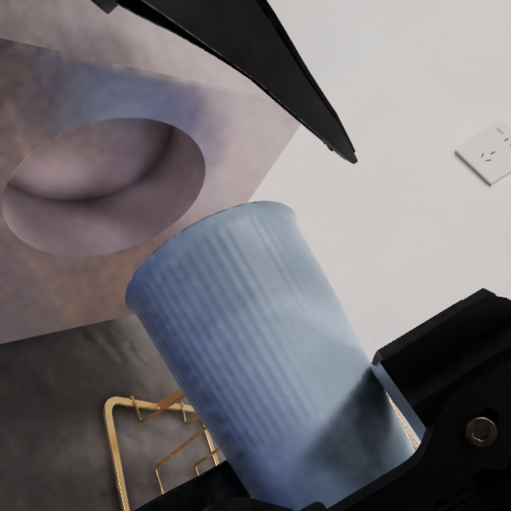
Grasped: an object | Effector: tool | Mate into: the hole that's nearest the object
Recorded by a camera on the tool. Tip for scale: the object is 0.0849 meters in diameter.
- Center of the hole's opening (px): (116, 197)
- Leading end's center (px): (216, 263)
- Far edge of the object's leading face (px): (225, 293)
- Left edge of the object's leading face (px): (129, 308)
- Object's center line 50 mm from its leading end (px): (271, 359)
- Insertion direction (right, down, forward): [-0.48, -0.79, 0.37]
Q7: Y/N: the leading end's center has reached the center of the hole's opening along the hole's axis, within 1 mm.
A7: No
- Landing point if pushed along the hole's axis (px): (179, 195)
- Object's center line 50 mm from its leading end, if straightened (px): (268, 360)
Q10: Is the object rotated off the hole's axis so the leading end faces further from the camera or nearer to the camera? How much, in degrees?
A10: Nearer, 1.2°
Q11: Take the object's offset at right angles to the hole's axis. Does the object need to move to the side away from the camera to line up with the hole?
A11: No
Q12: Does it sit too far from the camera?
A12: Yes.
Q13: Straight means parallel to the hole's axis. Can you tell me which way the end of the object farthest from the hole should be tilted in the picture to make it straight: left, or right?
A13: Left
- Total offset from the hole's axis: 32.0 mm
